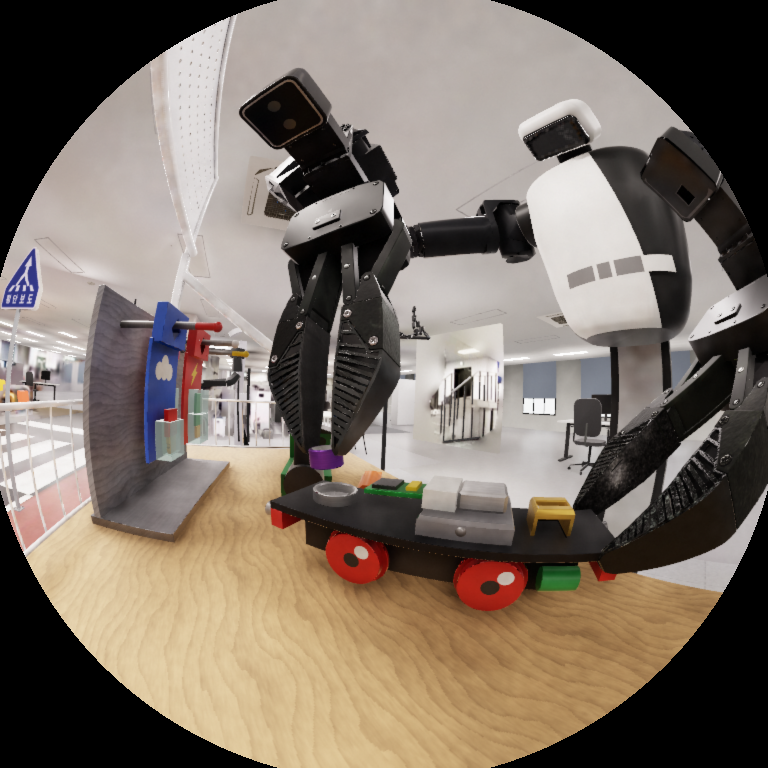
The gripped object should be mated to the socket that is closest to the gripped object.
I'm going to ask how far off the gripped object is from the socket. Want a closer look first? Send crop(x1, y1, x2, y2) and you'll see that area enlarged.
crop(290, 410, 390, 510)
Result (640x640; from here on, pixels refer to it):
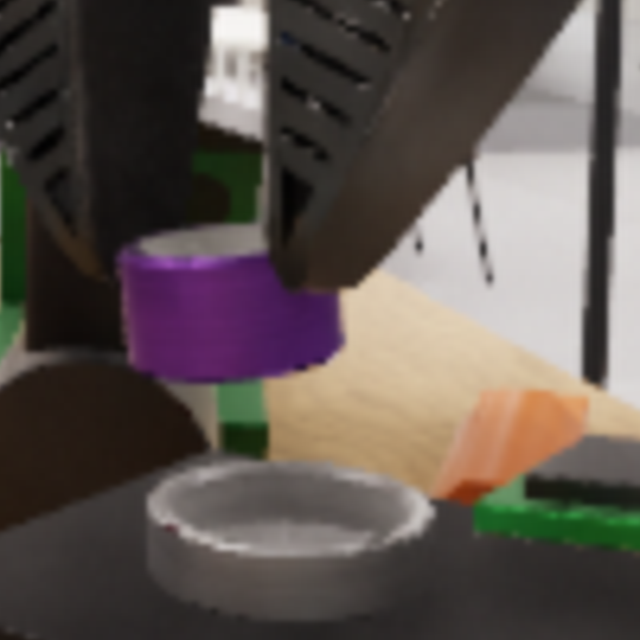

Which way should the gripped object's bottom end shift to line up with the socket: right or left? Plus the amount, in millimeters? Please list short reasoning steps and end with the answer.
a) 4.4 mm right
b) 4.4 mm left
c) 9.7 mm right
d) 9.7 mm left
Bottom at (238, 358), socket at (290, 503)
Gap along the axis ≈ 10.8 mm
Pushed straight in, it lands at (237, 480)
Its miss has a component of 53.7 px left
Scale that way ≈ 12.15 px/mm
Offset = 53.7 / 12.15 = 4.4 mm
Final answer: a

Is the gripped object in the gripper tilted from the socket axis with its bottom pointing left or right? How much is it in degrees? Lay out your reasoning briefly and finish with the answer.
Bottom at (238, 358)
10 mm back along its center line: (226, 240)
If it were straight, that would be at (240, 240)
The difference has a component of 14.1 px left
At about 12.19 px/mm, that's 14.1 / 12.19 = 1.2 mm
Its back end leans asin(1.2 / 10) = 7° that way, so its bottom points right
Final answer: 7 deg right

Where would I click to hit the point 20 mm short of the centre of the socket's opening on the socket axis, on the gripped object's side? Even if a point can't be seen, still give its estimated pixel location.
(294, 264)

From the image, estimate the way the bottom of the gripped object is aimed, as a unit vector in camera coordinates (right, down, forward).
[0.08, 1.00, -0.05]

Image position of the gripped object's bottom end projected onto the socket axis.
(292, 377)

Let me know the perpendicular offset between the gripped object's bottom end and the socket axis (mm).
7.0
